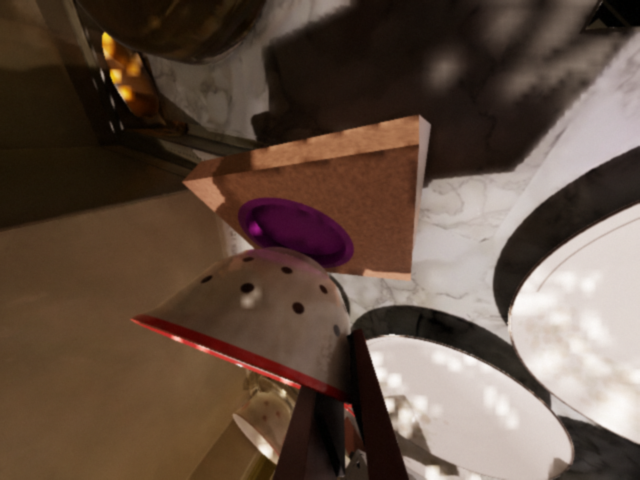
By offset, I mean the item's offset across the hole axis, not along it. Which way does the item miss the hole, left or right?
right

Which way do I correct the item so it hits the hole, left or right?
left

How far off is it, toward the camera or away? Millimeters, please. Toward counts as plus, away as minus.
-5 mm

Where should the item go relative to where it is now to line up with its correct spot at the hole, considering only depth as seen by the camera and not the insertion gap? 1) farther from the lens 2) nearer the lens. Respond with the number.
2

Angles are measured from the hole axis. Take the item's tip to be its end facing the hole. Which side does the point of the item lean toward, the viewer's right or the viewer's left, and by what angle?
The viewer's right, 4°

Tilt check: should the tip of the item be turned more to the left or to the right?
left

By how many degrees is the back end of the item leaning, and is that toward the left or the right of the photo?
4°, toward the left.

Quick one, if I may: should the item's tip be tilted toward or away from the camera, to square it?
Toward
